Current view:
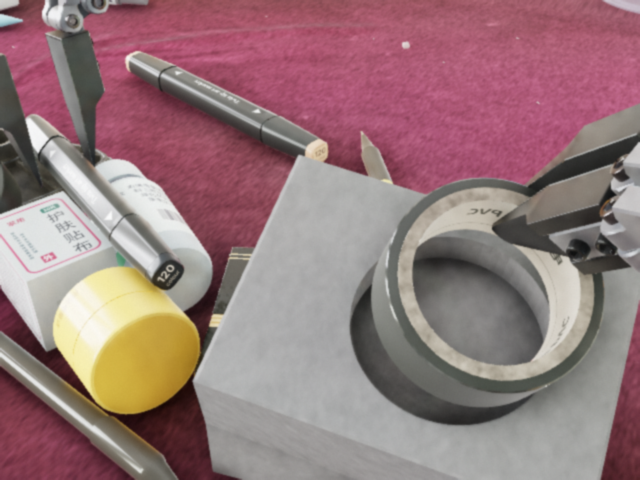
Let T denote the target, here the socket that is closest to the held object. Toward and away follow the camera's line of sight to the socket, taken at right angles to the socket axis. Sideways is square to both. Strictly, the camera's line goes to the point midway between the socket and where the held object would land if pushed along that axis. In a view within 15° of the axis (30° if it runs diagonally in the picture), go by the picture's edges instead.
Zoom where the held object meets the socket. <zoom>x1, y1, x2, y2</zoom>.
<zoom>250, 90, 640, 480</zoom>
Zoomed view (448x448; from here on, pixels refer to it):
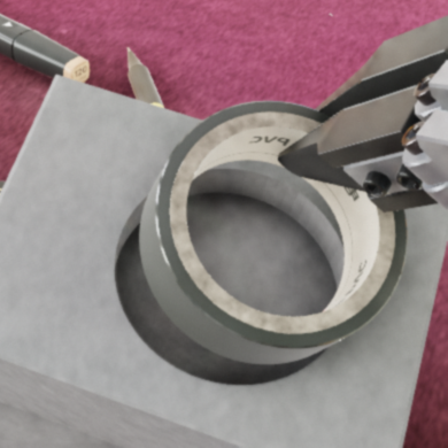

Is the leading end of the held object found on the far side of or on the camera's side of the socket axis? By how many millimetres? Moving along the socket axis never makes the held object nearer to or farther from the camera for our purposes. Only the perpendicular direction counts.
far side, 4.5 mm

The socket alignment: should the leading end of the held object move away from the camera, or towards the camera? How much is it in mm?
towards, 4.5 mm

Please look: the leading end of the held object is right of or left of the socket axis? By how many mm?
right, 3.4 mm

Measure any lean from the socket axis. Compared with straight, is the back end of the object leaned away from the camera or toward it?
Toward the camera

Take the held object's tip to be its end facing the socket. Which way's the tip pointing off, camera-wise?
Away from the camera.

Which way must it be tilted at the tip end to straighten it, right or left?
right

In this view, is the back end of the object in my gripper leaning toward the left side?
No
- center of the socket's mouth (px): [232, 270]
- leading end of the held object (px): [256, 245]
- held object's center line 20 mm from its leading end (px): [281, 220]
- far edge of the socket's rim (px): [266, 175]
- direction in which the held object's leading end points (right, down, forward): [-0.12, 0.34, 0.93]
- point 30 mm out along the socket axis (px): [251, 214]
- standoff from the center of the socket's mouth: 8.3 mm
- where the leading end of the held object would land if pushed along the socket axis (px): [250, 259]
